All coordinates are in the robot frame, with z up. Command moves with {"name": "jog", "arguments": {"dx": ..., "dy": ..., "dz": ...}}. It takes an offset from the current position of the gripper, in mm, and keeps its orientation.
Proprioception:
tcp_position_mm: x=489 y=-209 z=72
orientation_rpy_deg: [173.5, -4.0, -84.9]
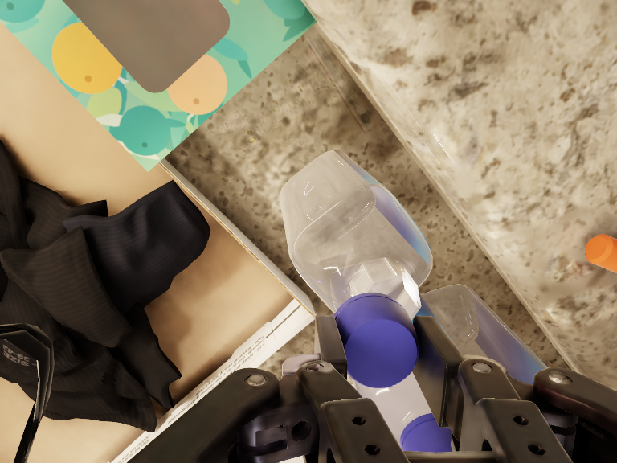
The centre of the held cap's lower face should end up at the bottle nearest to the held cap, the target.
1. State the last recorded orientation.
[173.5, -4.0, -84.9]
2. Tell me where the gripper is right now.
x=489 y=-209 z=72
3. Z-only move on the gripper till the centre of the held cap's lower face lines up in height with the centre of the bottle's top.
{"name": "jog", "arguments": {"dx": 0, "dy": 0, "dz": -6}}
